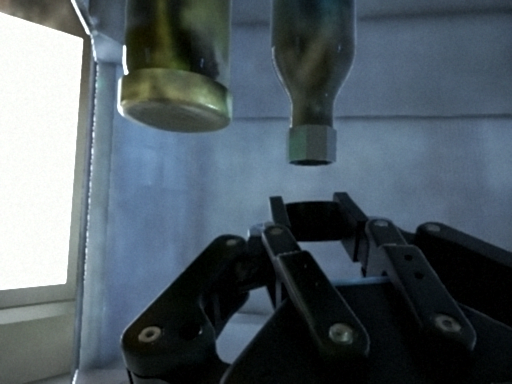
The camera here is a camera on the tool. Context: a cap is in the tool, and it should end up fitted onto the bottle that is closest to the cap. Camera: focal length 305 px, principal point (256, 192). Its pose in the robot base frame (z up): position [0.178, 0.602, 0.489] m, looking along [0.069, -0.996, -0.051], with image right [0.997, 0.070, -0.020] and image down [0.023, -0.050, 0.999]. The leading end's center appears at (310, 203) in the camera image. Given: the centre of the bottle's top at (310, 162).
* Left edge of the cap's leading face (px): (281, 204)
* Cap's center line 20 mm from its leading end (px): (312, 241)
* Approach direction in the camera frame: [0.02, -1.00, 0.05]
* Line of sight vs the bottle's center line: 82°
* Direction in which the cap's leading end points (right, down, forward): [-0.03, -0.99, 0.13]
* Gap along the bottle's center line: 20.6 mm
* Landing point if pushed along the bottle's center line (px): (310, 165)
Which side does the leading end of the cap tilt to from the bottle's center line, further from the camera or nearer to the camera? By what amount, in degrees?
Further, 4°
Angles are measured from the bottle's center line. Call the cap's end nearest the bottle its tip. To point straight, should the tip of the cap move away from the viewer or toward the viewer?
toward
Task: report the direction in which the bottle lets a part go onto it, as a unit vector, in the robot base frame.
[0.00, 0.00, -1.00]
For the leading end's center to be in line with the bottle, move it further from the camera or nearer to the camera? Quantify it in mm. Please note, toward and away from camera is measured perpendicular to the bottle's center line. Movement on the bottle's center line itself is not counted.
Hard to tell from this view: probably between 20.0 mm nearer and 5.0 mm nearer. A closer look or another angle would help.
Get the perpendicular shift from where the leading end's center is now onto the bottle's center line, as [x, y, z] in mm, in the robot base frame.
[-2.2, 7.8, 0.0]
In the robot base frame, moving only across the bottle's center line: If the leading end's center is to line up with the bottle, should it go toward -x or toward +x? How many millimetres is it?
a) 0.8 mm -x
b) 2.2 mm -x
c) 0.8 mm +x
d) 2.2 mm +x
b
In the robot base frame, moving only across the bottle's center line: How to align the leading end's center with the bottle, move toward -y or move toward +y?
+y
